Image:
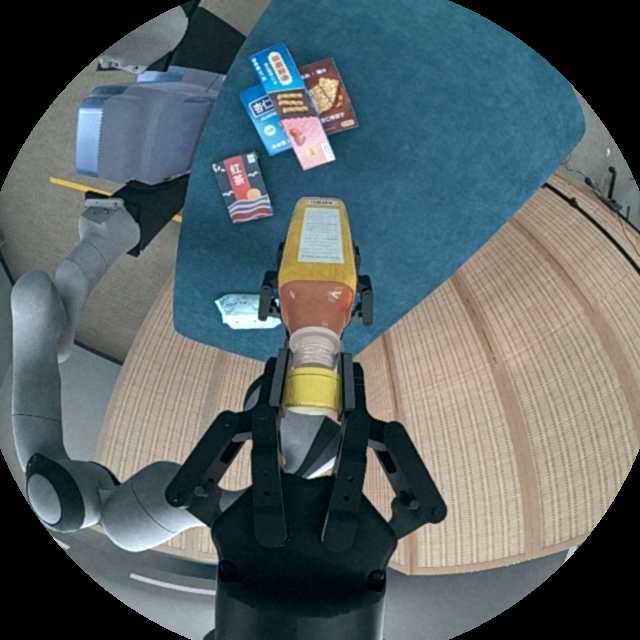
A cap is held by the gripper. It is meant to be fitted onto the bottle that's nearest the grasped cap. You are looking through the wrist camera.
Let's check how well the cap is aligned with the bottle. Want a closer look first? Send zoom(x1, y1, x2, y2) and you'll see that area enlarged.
zoom(270, 330, 370, 430)
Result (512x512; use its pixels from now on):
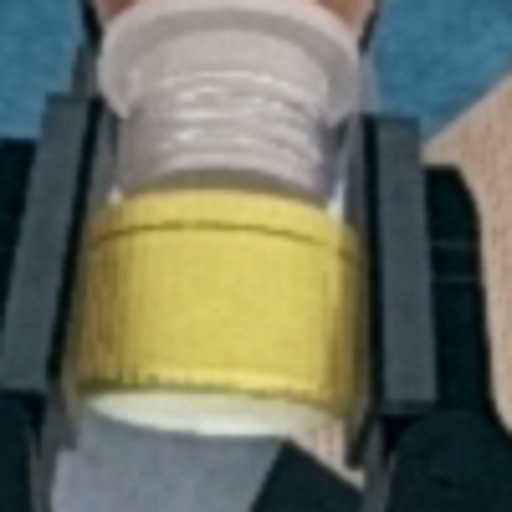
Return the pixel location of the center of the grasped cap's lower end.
(224, 234)
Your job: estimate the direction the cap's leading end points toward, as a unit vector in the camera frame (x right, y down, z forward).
[0.05, -0.85, 0.53]
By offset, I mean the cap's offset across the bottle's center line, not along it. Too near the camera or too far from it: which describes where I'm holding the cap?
Too near the camera.
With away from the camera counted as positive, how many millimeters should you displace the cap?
2.5 mm
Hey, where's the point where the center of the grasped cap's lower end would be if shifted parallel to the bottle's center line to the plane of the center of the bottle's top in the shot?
(225, 207)
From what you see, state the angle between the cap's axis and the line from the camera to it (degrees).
72°
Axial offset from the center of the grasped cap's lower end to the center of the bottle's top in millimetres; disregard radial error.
3.4 mm
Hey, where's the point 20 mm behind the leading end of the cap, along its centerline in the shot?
(214, 402)
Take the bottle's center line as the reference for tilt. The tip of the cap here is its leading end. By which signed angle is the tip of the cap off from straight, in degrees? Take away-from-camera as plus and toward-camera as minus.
-8°
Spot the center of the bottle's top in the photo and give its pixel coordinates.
(224, 217)
